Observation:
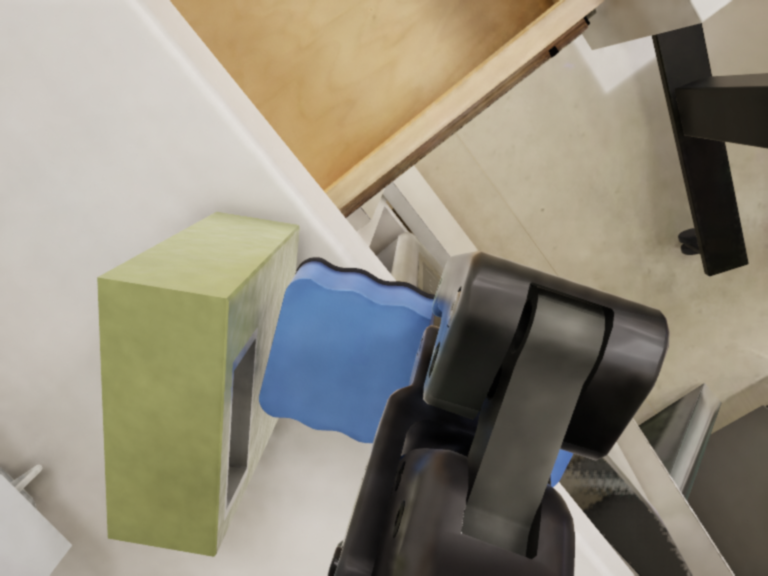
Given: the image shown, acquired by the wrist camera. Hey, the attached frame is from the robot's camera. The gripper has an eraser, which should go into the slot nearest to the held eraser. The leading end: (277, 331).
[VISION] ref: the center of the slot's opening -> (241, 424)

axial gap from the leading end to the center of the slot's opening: 6.3 mm
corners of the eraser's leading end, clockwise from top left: (299, 259), (270, 374), (254, 405), (285, 280)
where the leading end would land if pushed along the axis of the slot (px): (259, 328)
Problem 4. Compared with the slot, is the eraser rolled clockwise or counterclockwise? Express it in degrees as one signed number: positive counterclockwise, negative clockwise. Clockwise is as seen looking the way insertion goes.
0.1
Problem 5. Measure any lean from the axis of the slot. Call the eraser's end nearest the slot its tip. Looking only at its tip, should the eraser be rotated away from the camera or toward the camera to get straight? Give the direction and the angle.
Away from the camera, 5.6°
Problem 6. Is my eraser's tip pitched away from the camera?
No.
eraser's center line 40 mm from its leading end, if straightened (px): (394, 351)
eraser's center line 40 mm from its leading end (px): (391, 364)
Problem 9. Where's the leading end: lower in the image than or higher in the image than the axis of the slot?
higher
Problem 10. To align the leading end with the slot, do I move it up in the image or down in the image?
down
